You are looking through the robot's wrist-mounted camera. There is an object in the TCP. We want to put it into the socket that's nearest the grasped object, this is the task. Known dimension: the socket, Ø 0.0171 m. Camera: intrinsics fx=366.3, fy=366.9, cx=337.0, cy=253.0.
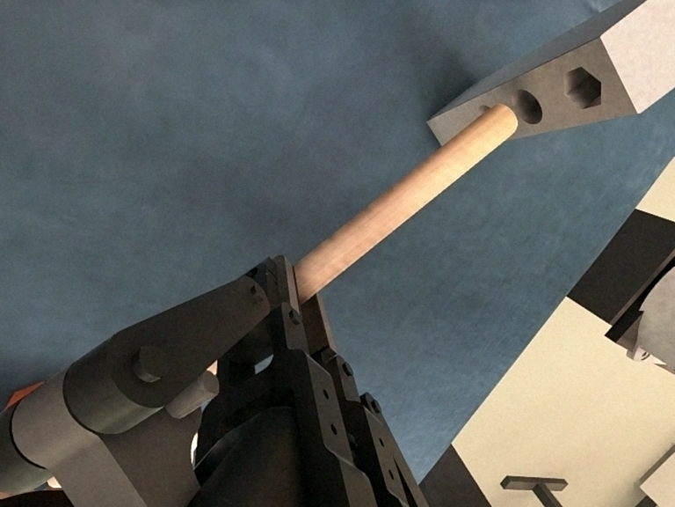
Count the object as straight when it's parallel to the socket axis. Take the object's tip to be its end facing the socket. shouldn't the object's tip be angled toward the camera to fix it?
yes
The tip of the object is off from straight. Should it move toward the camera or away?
toward
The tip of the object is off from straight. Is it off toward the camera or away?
away
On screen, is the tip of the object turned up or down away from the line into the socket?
up
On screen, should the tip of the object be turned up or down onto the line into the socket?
down
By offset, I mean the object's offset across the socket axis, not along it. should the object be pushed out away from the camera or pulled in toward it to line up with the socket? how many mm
pushed out away from the camera, 2.9 mm
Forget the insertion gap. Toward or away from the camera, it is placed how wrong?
Too much toward the camera
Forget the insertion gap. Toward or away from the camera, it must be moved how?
Away from the camera
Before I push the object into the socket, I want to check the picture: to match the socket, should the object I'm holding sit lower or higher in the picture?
lower
